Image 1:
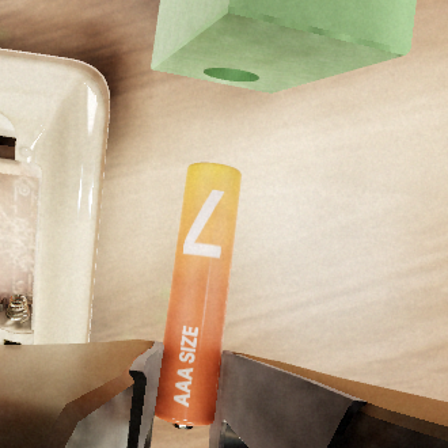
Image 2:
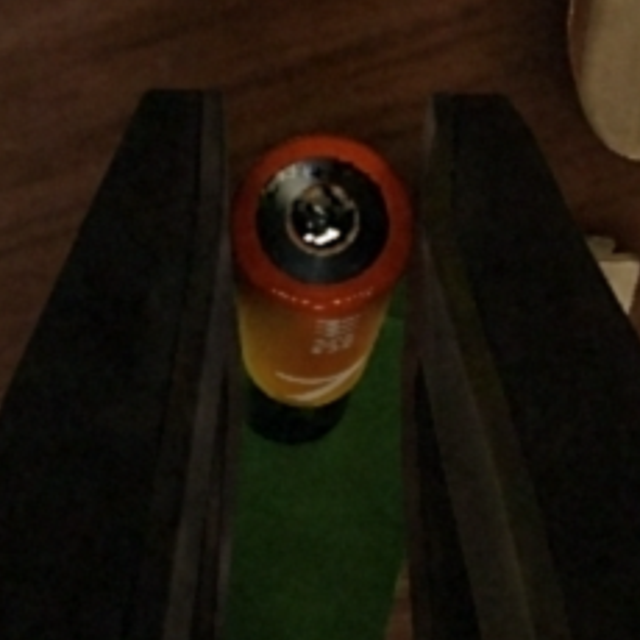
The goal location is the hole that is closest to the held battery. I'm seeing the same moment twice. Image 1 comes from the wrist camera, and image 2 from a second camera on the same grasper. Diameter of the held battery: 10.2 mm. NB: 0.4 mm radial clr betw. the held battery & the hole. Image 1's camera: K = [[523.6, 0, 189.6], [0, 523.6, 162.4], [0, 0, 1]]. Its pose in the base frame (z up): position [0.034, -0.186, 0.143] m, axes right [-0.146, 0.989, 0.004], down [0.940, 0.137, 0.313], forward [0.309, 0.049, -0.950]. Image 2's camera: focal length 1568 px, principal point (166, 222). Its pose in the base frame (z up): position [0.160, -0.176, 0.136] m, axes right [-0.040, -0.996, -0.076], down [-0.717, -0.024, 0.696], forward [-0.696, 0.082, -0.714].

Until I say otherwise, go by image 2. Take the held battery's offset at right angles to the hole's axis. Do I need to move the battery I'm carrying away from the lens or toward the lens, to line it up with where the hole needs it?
I need to move it away from the lens.
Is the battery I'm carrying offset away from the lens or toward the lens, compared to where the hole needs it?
It's offset toward the lens.
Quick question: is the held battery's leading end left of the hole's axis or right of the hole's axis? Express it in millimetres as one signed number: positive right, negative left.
+1.0
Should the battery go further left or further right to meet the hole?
left
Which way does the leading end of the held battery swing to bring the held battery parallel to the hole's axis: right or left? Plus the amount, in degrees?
right, 0.8 degrees
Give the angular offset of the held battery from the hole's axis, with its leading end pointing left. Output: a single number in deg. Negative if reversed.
+0.8
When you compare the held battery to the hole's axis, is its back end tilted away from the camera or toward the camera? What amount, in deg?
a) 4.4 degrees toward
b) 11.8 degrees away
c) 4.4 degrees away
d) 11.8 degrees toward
d
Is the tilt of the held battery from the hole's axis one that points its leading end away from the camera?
yes
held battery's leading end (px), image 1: (214, 168)
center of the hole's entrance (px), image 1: (231, 75)
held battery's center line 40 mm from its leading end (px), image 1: (185, 400)
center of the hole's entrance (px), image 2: (291, 387)
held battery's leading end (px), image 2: (304, 345)
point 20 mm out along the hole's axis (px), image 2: (293, 304)
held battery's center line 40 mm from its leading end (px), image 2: (320, 231)
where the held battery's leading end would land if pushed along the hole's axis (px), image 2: (301, 417)
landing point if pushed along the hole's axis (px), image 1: (228, 71)
